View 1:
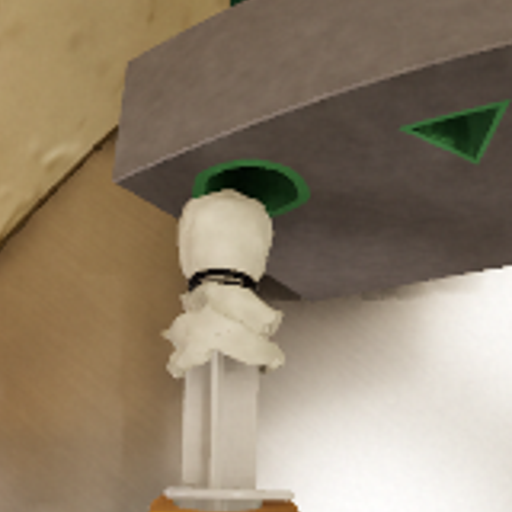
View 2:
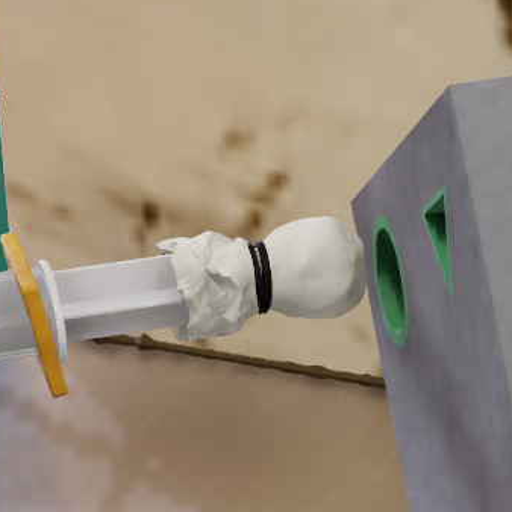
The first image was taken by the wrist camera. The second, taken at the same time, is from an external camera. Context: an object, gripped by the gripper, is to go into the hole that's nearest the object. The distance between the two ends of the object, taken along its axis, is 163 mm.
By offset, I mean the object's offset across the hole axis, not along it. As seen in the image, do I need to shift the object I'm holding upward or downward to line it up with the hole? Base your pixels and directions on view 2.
downward
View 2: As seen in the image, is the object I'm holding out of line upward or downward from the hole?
upward
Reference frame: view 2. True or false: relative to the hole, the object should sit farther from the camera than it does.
False
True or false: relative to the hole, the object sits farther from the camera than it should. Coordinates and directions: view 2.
True
